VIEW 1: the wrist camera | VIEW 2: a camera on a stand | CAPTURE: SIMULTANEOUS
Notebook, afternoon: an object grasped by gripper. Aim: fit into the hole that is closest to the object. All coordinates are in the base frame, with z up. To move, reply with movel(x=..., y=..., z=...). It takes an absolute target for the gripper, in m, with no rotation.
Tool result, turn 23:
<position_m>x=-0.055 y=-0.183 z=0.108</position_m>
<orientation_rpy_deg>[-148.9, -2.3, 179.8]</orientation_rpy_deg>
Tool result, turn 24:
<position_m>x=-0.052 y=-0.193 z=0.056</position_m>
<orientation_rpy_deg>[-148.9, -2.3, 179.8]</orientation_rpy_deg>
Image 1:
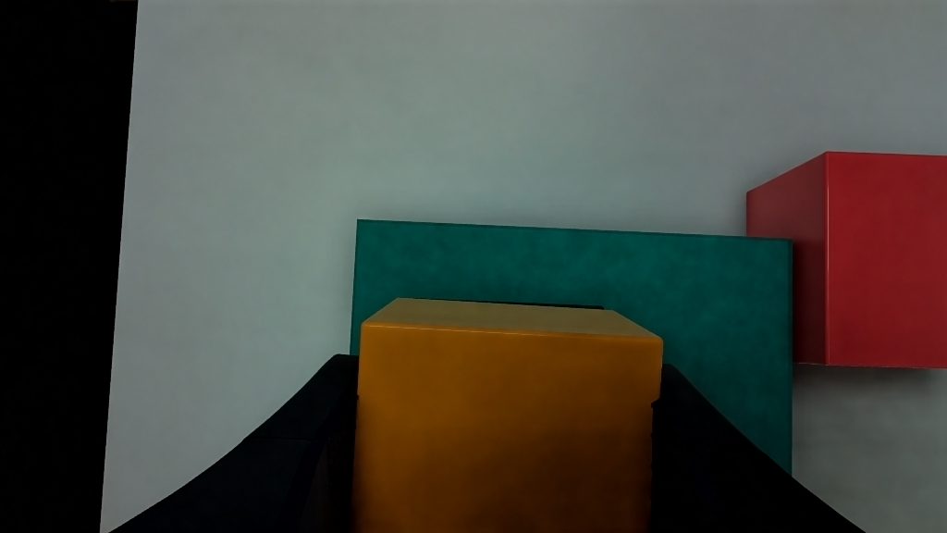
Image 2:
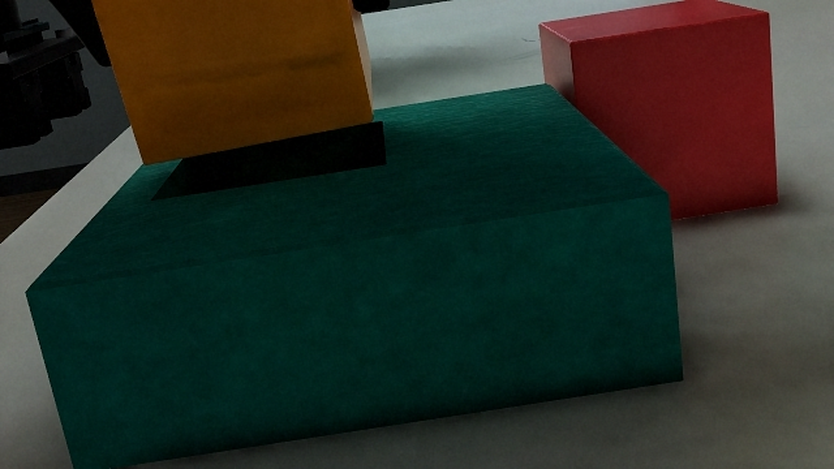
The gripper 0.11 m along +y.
movel(x=-0.052, y=-0.083, z=0.056)
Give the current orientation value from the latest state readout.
[-148.9, -2.3, 179.8]
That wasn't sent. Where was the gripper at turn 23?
x=-0.055 y=-0.183 z=0.108
